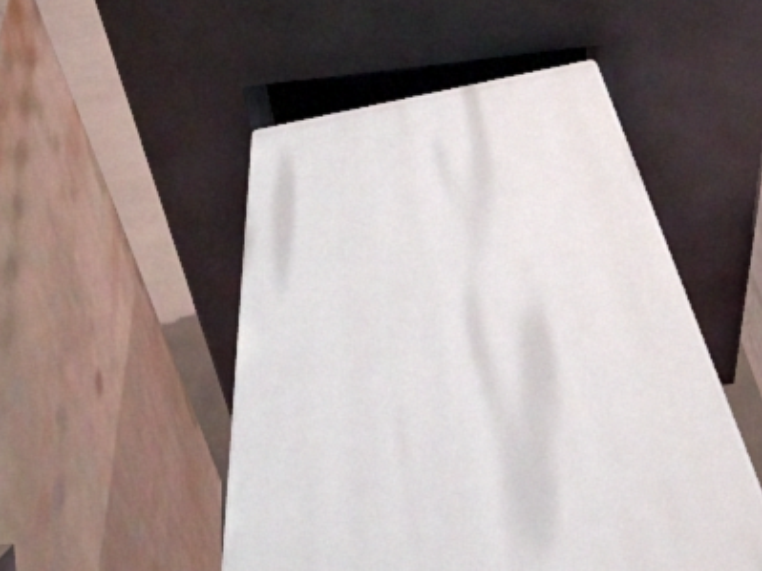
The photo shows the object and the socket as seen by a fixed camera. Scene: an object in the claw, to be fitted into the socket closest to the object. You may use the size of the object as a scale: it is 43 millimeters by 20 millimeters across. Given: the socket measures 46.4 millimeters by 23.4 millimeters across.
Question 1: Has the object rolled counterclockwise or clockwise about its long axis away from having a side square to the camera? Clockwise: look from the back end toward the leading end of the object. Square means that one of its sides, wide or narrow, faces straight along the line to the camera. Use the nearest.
counterclockwise
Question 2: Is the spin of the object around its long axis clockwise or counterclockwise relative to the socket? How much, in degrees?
5.6° counterclockwise
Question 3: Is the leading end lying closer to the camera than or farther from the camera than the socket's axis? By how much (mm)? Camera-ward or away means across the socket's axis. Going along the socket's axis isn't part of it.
0.1 mm closer
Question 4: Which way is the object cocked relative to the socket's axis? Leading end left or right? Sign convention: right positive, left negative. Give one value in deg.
-1.0
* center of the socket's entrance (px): (436, 134)
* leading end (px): (437, 155)
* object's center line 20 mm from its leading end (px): (455, 267)
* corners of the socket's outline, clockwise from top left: (241, 87), (614, 43), (611, 177), (273, 219)
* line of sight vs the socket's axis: 42.5°
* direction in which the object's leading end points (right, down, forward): [-0.11, -0.53, 0.84]
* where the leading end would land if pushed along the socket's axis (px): (435, 134)
